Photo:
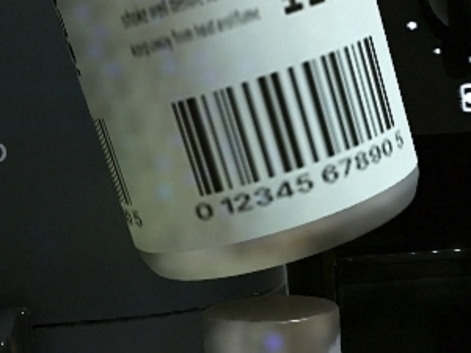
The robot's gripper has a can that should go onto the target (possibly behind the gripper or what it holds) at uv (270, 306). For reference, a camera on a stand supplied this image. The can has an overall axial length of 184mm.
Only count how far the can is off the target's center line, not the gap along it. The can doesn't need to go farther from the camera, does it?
Yes, it does.
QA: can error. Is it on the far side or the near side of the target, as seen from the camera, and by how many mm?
Near side, 5 mm
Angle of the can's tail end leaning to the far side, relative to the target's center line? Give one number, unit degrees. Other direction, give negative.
-7
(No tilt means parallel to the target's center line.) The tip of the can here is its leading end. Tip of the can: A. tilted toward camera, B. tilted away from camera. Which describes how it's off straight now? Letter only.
B
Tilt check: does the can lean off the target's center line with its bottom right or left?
Right
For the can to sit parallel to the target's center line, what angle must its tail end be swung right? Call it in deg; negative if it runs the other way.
13
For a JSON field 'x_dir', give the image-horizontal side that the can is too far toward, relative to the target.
right
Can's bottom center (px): [282, 229]
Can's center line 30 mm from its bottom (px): [235, 70]
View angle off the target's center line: 79 deg
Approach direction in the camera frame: [0.06, 0.98, 0.16]
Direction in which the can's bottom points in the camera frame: [0.29, 0.92, 0.26]
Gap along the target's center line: 15 mm
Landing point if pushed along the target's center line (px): [286, 311]
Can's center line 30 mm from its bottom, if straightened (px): [274, 62]
